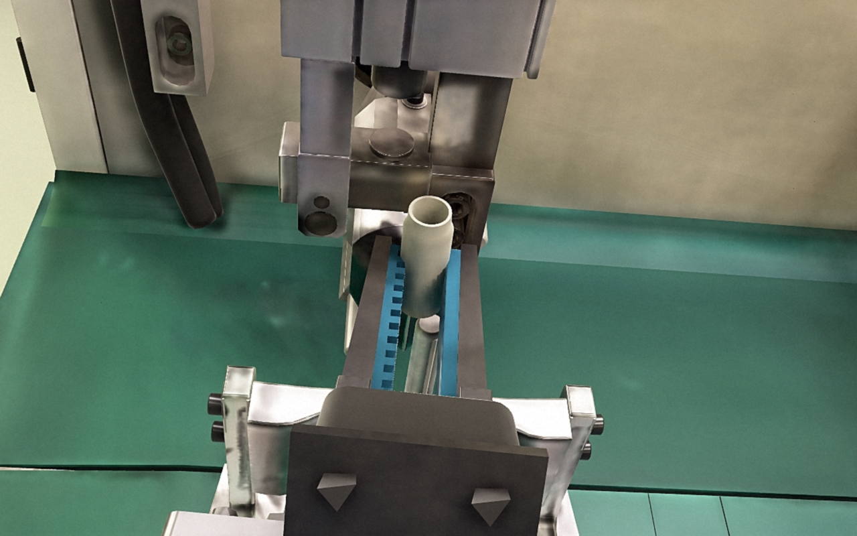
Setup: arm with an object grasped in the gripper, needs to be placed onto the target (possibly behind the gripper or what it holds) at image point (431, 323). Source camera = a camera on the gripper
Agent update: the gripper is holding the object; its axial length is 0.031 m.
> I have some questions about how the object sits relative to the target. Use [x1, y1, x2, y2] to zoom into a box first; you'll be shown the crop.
[350, 190, 500, 340]
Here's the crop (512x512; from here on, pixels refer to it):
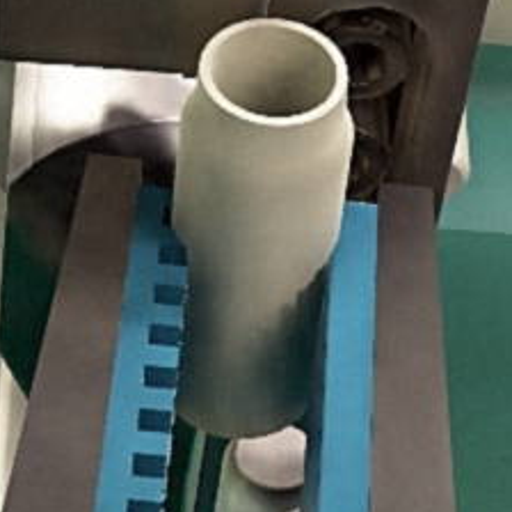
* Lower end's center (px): (236, 380)
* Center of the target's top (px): (276, 454)
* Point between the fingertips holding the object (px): (248, 279)
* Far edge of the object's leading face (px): (247, 320)
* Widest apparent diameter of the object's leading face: 157 px
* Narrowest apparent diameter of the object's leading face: 123 px
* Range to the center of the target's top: 20.8 cm
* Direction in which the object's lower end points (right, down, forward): [-0.08, 0.65, 0.75]
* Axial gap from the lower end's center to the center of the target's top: 5.6 mm
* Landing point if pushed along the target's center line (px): (228, 431)
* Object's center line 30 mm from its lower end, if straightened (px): (288, 70)

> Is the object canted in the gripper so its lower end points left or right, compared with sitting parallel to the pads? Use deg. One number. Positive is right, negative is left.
0

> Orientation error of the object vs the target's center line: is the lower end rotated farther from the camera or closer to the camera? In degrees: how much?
Farther, 2°

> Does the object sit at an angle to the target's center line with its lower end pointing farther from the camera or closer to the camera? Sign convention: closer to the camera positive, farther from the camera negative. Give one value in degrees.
-2

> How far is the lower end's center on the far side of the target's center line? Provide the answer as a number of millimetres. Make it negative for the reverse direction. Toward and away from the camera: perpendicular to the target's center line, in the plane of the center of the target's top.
1.4

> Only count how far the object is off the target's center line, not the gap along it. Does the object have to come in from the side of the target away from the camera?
Yes

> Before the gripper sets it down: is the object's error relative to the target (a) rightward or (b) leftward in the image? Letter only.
b

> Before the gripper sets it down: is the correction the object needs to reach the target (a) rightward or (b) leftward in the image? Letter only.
a
